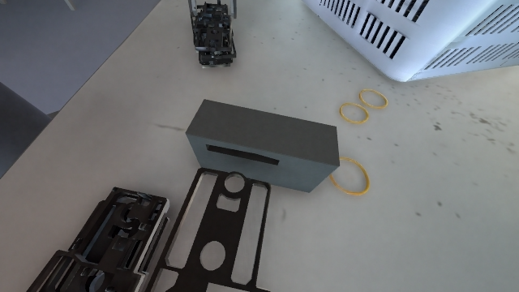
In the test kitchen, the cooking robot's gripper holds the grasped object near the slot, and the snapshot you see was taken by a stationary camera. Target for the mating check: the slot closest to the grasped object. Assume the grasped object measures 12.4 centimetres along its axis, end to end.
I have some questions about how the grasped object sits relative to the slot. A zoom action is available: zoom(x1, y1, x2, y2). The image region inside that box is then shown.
zoom(130, 92, 330, 292)
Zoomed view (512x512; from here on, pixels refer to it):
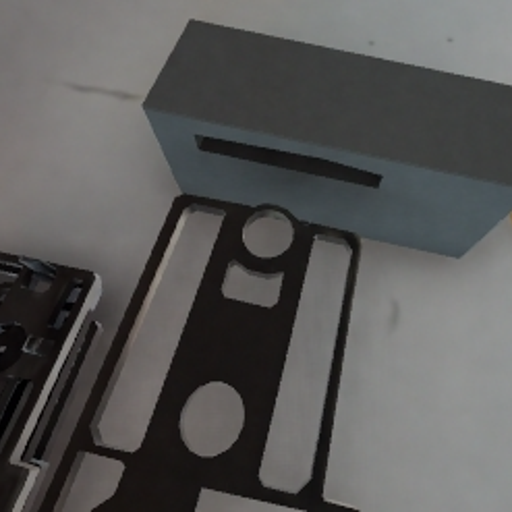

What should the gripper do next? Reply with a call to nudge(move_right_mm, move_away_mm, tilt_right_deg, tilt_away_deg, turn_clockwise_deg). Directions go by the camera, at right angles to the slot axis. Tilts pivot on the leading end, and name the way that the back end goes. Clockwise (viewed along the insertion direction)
nudge(0.3, 0.0, 0, 0, 0)
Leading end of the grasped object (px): (272, 207)
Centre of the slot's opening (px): (287, 160)
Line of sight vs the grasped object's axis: 67°
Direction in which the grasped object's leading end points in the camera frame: [0.19, -0.81, 0.55]
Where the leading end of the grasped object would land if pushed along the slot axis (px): (286, 160)
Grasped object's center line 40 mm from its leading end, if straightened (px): (204, 439)
